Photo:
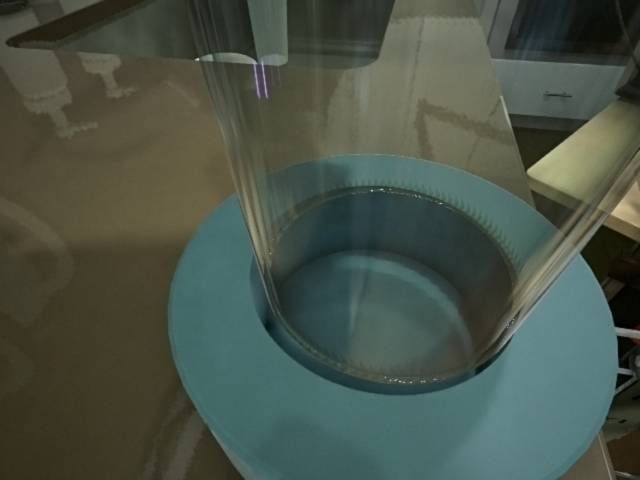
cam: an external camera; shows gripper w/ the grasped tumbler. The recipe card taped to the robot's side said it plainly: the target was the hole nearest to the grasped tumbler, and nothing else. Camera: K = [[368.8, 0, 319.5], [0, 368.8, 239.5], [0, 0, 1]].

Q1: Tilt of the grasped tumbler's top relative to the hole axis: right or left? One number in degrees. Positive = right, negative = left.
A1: 0
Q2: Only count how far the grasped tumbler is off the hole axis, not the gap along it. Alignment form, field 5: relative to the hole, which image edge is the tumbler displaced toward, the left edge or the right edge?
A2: Right edge
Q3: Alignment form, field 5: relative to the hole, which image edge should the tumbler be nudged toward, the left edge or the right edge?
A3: Left edge
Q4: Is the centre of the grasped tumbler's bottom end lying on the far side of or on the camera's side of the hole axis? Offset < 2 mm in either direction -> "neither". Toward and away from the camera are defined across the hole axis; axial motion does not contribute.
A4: camera's side
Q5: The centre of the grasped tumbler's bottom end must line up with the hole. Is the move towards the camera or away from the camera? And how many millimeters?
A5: away, 2 mm
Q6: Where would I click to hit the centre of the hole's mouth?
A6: [380, 264]
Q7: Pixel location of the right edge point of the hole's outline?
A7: [519, 288]
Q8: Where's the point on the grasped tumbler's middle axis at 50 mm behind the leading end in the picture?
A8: [419, 71]
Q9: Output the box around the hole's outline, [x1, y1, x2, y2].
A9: [249, 185, 520, 394]
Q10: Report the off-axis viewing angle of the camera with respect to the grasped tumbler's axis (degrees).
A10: 42°
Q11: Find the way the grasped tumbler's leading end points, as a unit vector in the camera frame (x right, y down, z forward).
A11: [0.02, 0.71, 0.71]
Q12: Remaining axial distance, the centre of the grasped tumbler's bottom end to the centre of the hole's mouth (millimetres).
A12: 3 mm
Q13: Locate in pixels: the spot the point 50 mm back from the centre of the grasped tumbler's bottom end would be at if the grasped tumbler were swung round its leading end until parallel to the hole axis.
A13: [421, 71]
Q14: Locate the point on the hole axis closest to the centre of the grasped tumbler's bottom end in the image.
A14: [381, 257]
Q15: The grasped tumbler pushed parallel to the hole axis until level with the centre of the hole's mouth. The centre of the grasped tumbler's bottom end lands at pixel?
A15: [386, 272]
